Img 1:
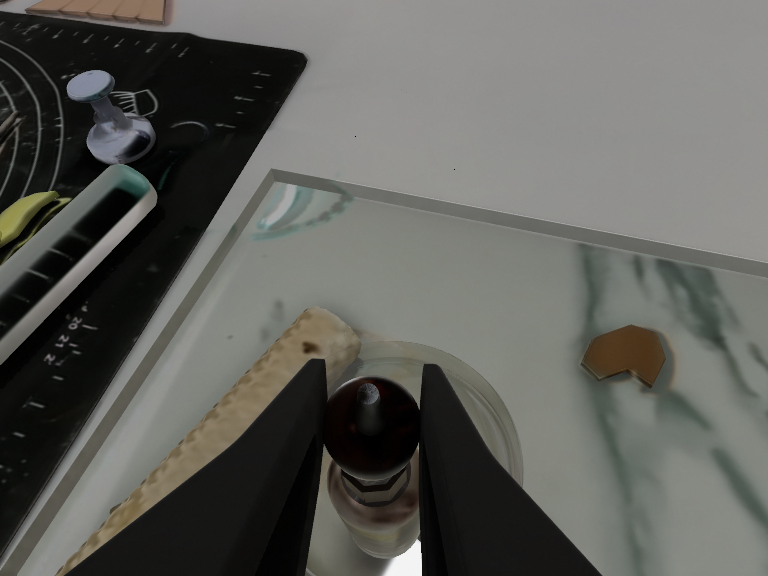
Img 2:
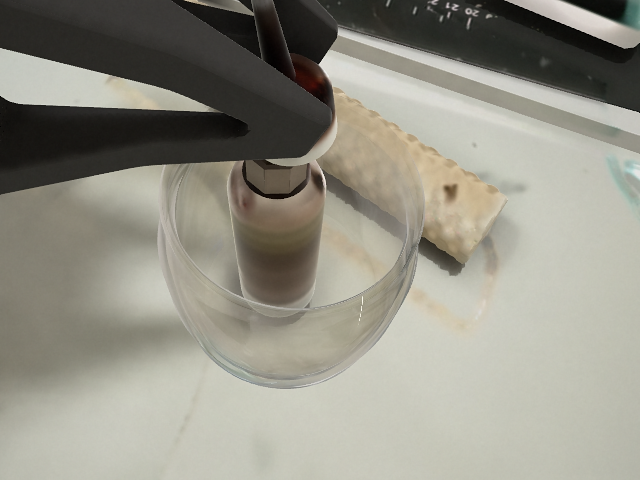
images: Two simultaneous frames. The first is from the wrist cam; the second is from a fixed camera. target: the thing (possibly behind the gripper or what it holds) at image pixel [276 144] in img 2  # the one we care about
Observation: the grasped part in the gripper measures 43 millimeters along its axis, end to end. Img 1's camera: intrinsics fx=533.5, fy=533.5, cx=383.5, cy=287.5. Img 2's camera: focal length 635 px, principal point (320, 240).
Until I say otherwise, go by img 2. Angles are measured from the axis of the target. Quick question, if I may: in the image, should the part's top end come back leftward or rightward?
It should come back 10° rightward.
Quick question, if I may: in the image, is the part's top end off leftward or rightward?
It is off 10° leftward.
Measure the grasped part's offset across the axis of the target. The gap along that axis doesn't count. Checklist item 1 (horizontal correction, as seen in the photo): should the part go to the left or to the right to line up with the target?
Left
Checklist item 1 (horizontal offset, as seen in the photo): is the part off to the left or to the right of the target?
Right
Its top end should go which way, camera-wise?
Away from the camera.
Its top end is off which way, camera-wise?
Toward the camera.
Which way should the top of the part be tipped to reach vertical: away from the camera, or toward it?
away
